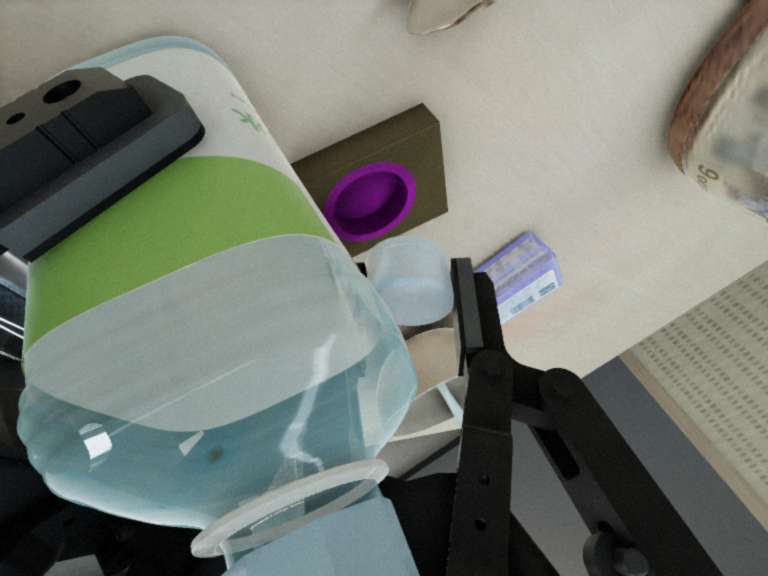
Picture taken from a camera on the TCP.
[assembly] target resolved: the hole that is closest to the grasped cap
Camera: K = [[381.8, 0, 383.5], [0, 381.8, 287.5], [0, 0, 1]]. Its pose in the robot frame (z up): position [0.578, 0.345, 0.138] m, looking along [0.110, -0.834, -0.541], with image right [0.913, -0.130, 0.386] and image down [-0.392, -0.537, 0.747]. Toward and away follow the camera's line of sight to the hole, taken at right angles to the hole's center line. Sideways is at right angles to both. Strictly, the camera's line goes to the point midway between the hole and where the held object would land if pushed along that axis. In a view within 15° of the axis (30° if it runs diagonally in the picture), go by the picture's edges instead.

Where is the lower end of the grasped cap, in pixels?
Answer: (406, 263)

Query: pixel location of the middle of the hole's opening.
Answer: (371, 205)

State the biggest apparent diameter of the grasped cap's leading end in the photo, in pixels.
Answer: 82

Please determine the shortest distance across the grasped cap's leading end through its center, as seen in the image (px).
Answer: 52

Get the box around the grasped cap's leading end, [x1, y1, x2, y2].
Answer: [366, 235, 447, 287]

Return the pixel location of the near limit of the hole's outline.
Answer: (355, 178)

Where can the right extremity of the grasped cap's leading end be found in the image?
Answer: (446, 253)

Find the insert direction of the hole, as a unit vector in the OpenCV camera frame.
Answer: [-0.39, -0.75, 0.54]

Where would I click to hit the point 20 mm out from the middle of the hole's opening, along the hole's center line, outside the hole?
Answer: (389, 235)

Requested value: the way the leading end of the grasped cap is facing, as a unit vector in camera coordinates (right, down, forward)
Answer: [0.04, -0.81, 0.59]

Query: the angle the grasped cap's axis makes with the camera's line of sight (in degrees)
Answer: 50

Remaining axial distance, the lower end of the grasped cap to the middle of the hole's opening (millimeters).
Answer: 37 mm

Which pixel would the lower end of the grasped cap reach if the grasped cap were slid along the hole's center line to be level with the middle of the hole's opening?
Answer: (372, 204)

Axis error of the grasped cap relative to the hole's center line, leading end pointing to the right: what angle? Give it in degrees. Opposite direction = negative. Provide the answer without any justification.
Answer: 23

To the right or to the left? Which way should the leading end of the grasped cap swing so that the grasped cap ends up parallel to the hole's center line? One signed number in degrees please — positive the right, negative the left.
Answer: -23

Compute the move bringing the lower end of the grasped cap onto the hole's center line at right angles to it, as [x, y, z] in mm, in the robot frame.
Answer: [-0.4, -0.3, 0.0]

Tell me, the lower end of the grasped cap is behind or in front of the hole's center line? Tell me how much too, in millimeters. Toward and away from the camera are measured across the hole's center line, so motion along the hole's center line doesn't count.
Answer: 0 mm

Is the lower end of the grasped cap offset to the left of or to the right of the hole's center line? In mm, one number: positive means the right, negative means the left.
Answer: 0

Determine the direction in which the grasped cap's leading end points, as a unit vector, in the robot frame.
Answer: [0.42, -0.06, -0.91]

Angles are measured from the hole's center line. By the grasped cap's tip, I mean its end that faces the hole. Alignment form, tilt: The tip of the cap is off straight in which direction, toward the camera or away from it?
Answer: The tip is off straight by 10° away from the camera.

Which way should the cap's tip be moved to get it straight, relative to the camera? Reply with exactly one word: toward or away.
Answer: toward
